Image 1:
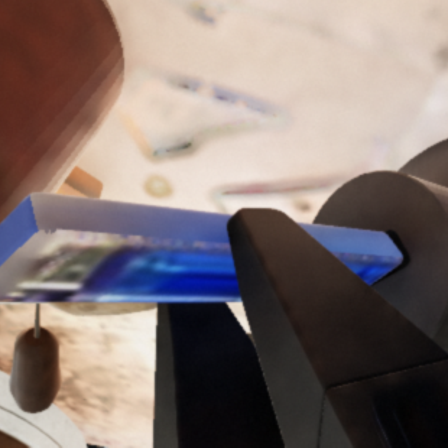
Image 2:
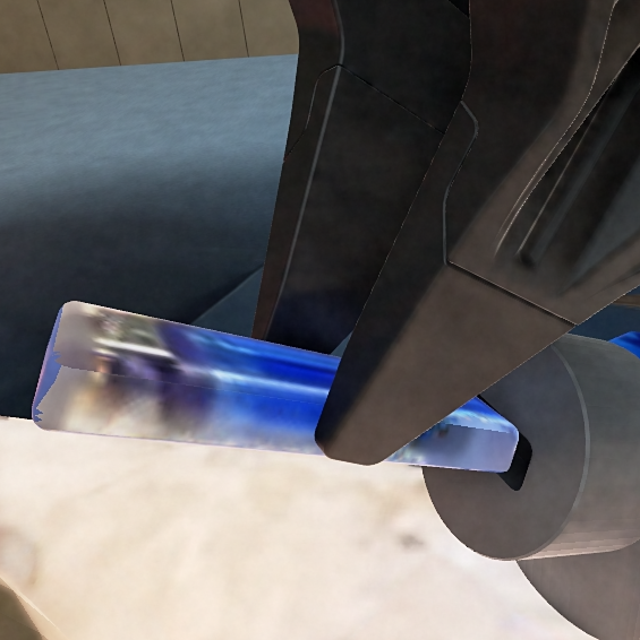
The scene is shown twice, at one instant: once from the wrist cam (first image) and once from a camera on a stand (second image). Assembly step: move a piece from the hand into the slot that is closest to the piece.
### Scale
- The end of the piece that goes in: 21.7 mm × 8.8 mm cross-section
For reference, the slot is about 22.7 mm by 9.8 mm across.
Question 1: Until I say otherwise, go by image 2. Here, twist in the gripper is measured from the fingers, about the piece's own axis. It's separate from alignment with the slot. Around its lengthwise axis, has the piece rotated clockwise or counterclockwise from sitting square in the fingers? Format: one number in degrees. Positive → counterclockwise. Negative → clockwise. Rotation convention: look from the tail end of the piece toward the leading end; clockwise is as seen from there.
2
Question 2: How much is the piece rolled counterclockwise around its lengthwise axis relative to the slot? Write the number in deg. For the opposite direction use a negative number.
4
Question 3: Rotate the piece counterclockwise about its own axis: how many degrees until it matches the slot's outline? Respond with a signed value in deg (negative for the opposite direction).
-4
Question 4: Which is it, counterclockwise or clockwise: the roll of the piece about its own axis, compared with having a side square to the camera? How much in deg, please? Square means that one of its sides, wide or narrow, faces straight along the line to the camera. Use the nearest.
24° clockwise
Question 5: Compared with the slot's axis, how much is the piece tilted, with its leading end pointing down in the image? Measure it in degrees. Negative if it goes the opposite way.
3
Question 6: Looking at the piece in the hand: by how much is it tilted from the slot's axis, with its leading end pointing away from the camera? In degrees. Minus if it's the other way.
4
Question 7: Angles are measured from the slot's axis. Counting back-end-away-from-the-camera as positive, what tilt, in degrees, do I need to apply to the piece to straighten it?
4 degrees
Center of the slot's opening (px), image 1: (366, 265)
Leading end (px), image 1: (366, 268)
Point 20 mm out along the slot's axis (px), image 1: (302, 253)
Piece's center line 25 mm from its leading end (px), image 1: (282, 263)
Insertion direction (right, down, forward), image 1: [0.82, 0.20, 0.53]
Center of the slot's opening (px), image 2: (491, 436)
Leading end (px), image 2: (483, 425)
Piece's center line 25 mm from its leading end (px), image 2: (386, 410)
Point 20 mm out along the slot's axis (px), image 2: (411, 432)
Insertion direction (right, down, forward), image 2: [0.80, 0.17, 0.57]
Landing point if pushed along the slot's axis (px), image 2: (490, 425)
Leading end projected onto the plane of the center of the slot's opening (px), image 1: (372, 269)
